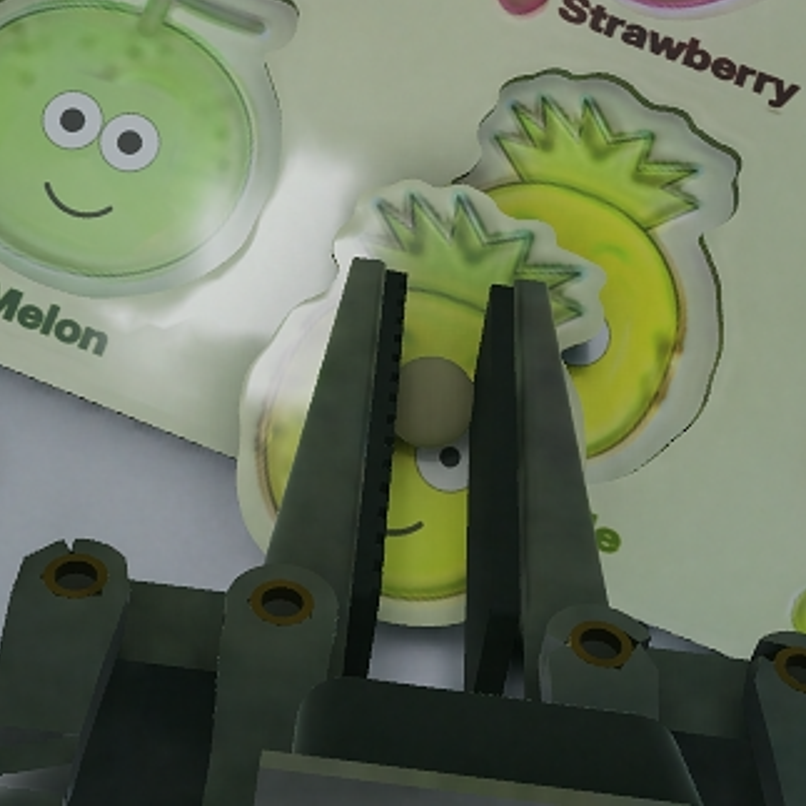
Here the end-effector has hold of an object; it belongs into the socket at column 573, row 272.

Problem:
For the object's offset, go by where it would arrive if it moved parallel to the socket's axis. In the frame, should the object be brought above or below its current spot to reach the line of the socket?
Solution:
Above

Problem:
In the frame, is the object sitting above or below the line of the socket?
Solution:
Below

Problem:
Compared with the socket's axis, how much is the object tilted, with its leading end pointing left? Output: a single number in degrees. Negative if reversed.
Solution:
0

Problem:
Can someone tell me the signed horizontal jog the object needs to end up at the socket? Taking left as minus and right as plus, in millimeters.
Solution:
+23.9 mm

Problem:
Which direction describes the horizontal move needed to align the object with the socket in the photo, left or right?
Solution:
Right

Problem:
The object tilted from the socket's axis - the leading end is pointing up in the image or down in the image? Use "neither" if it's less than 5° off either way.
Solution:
neither

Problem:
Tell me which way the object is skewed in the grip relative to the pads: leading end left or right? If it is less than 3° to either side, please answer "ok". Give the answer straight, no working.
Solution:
ok

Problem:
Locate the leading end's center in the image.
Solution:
(423, 399)

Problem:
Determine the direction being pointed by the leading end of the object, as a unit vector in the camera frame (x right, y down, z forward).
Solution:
[-0.04, 0.16, 0.99]

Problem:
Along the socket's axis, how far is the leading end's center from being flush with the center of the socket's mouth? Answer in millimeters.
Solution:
Hard to tell when looking along the axis: roughly 6 to 31 mm. A side view would help.

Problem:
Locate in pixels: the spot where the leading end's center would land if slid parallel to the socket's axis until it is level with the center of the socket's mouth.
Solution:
(418, 406)
